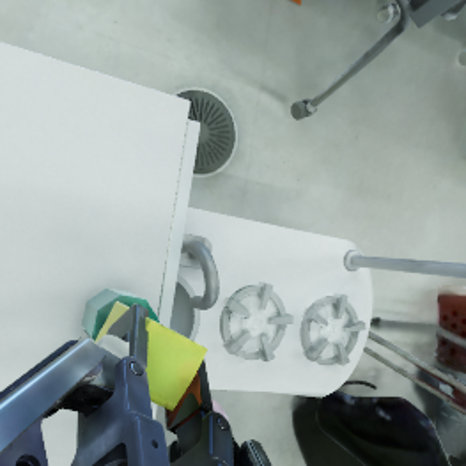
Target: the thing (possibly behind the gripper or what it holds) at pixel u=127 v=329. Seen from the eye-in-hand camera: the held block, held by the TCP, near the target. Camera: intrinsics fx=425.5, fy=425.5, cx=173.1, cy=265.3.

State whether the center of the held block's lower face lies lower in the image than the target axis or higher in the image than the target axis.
Lower
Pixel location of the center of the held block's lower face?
x=126, y=337
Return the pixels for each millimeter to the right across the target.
1.7
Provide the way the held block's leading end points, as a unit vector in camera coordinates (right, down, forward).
[-0.36, -0.05, 0.93]
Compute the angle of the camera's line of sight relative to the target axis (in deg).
19°
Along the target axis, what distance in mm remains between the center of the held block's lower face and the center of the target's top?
Can't tell exactly at this size: about 0 to 23 mm. A closer look would help.
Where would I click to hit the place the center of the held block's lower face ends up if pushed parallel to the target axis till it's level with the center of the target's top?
x=122, y=334
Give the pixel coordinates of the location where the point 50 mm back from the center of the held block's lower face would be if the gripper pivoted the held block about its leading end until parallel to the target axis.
x=156, y=361
